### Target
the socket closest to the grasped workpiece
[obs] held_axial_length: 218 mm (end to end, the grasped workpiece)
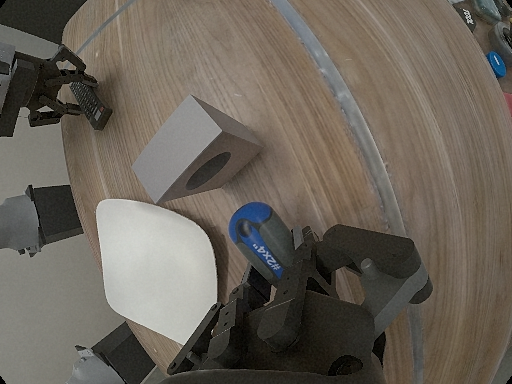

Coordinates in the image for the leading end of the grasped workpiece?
[239, 208]
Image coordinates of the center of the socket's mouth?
[208, 171]
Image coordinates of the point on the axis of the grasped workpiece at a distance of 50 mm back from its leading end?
[282, 262]
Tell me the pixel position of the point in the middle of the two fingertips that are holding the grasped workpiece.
[281, 255]
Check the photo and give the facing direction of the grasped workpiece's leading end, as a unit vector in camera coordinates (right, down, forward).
[-0.62, -0.77, 0.11]
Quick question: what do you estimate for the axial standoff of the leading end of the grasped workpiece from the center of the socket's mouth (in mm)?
36.2 mm
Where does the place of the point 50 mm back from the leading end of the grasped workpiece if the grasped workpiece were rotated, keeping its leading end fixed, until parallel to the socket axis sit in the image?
[283, 260]
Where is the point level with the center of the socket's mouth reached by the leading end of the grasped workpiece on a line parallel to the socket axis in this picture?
[208, 170]
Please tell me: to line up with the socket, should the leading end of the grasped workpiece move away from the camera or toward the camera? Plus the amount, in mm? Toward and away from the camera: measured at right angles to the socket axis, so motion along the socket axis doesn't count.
Unclear from this view: somewhere between 1.0 mm toward and 11.0 mm away. A closer look or another angle would help.
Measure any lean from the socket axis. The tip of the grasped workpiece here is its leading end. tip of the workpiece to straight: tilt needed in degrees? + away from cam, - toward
-2°
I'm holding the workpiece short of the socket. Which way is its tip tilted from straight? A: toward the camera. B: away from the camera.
B
